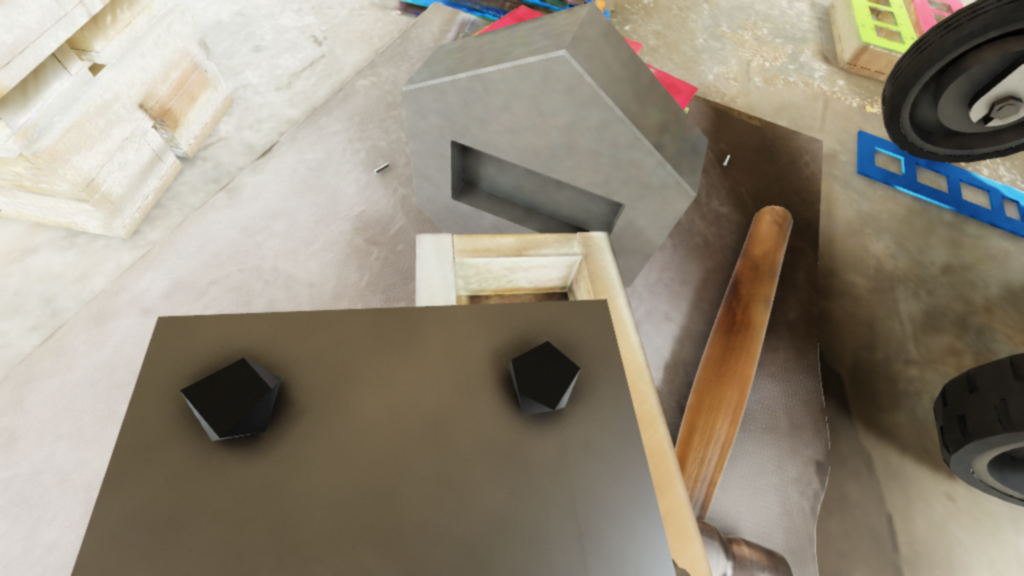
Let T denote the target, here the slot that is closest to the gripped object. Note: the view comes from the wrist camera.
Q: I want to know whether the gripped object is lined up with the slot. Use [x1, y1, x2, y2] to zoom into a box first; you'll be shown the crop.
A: [290, 90, 650, 450]
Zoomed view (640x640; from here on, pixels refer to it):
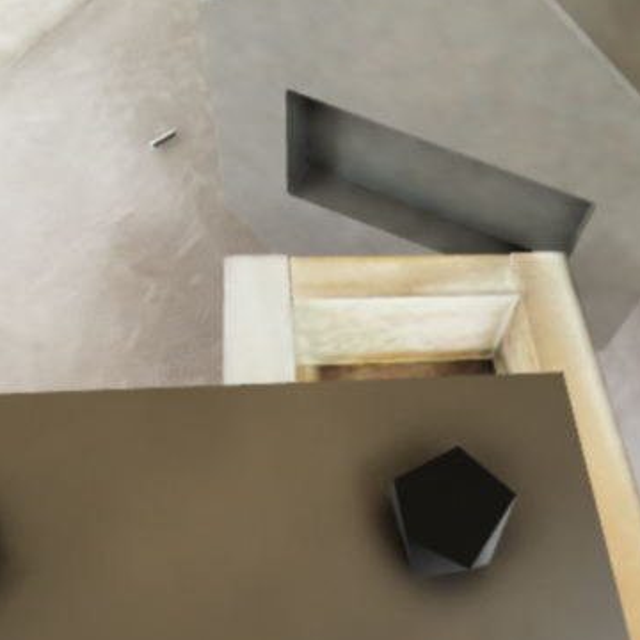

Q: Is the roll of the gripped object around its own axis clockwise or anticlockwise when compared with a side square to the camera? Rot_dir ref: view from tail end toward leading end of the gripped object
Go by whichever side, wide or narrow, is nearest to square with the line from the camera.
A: Clockwise

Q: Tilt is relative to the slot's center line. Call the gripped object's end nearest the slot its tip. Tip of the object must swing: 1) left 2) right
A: 2

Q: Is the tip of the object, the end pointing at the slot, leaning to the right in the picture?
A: No

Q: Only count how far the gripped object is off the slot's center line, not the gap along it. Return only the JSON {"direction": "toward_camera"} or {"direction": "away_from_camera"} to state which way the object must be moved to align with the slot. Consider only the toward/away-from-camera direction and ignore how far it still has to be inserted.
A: {"direction": "away_from_camera"}

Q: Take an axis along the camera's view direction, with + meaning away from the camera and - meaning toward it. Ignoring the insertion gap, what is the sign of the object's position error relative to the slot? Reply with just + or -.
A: -

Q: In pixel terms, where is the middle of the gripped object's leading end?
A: (392,297)

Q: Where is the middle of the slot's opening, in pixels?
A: (426,198)

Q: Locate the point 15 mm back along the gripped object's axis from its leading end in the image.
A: (399,346)

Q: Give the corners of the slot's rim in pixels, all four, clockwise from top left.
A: (285,88), (597,204), (549,294), (287,193)

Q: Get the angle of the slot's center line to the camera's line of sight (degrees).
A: 49

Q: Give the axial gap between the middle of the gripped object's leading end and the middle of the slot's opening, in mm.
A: 36.4

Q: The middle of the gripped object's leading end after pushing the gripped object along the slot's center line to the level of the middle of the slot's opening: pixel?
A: (439,201)

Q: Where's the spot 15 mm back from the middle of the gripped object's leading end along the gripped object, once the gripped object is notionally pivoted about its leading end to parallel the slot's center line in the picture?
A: (370,343)

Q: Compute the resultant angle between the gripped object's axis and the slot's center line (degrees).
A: 28
